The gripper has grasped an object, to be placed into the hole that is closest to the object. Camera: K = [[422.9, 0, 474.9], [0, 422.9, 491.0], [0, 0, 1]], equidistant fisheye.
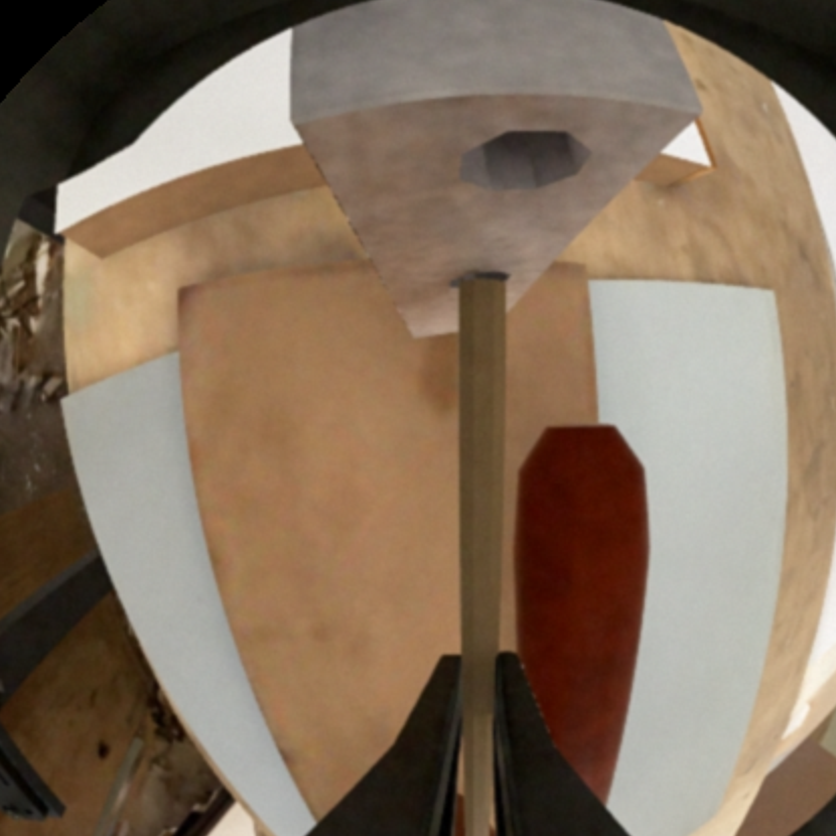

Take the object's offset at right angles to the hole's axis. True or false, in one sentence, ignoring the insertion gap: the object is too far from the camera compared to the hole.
False, it is not too far from the camera.
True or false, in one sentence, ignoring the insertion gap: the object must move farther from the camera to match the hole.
True, it must move farther from the camera.
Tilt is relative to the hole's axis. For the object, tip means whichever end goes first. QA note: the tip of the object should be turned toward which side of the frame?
Left
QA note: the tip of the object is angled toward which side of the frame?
Right
